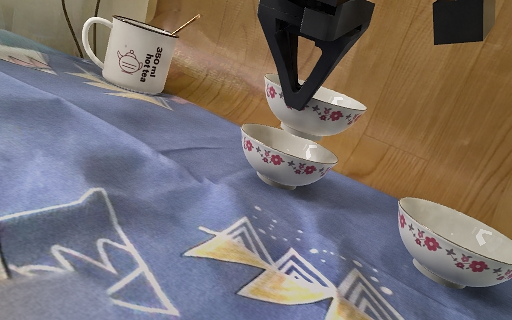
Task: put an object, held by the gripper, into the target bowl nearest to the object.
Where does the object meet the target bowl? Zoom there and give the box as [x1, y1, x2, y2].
[200, 30, 390, 220]
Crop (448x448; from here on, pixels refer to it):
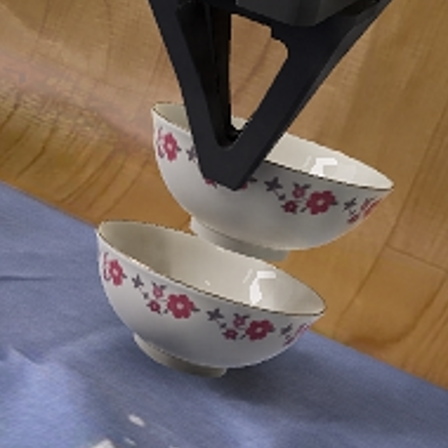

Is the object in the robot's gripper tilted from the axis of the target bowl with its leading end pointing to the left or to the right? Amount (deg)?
right, 1°

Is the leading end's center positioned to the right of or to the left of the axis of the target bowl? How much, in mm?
right, 6 mm

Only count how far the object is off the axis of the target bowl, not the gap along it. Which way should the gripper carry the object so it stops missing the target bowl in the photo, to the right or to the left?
It should carry it to the left.

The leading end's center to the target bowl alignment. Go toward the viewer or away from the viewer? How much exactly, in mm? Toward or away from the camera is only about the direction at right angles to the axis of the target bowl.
Unclear from this view: somewhere between 6 mm toward and 12 mm away. A closer look or another angle would help.

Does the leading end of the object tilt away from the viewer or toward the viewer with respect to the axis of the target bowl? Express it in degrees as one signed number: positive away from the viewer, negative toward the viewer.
+3
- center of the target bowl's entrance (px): (212, 264)
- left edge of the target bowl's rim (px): (102, 224)
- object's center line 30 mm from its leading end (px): (265, 164)
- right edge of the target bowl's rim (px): (323, 305)
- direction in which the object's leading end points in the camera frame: [-0.29, 0.90, 0.32]
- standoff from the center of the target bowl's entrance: 12 mm
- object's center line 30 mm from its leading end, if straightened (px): (267, 164)
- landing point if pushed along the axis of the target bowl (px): (227, 271)
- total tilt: 3°
